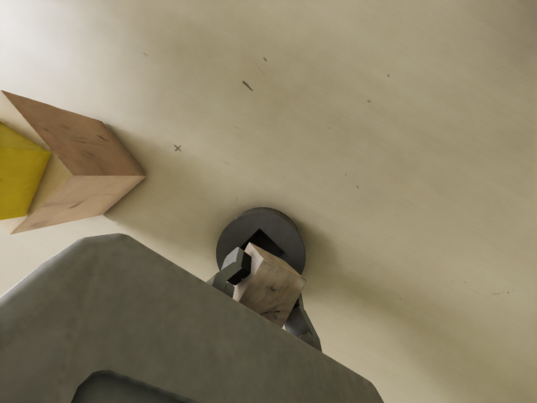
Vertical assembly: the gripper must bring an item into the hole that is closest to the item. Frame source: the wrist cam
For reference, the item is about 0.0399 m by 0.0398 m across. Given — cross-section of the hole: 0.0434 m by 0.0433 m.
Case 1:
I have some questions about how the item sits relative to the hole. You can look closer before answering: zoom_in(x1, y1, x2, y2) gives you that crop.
zoom_in(210, 210, 320, 320)
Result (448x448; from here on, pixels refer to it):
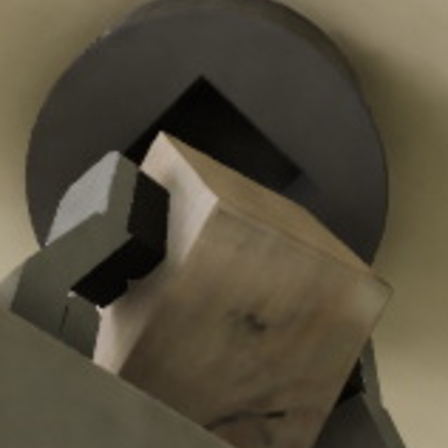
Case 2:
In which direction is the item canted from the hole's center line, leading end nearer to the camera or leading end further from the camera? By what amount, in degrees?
further, 9°
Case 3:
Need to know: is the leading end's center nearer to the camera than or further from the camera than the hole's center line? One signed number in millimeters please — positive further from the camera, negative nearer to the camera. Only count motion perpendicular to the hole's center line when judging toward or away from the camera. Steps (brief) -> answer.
Leading end at (188, 251), hole at (204, 190)
Gap along the axis ≈ 29.6 mm
Pushed straight in, it lands at (202, 193)
Its miss has a component of 2.8 px further from the camera
Scale that way ≈ 3.7 px/mm
Offset = 2.8 / 3.7 = 0.8 mm
Answer: 0.8
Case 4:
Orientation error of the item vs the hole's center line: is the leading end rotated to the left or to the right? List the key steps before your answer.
Leading end at (188, 251)
30 mm back along its center line: (232, 322)
If it were straight, that would be at (167, 337)
The difference has a component of 60.7 px to the right
At about 5.57 px/mm, that's 60.7 / 5.57 = 10.9 mm
Its rear end leans asin(10.9 / 30) = 21° that way, so its leading end points to the left
Answer: left
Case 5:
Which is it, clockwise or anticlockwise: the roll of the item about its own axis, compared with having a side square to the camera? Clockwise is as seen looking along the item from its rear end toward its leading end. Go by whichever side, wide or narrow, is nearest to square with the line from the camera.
anticlockwise
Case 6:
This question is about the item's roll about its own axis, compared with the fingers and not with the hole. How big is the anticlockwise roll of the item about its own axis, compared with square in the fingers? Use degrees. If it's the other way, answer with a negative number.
8
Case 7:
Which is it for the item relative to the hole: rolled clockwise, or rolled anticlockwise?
anticlockwise
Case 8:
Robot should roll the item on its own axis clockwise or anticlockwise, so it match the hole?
clockwise
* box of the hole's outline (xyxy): [86, 74, 324, 302]
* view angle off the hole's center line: 25°
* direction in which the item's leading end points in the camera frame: [-0.33, -0.07, 0.94]
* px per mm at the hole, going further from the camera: 3.7
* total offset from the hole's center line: 0.8 mm
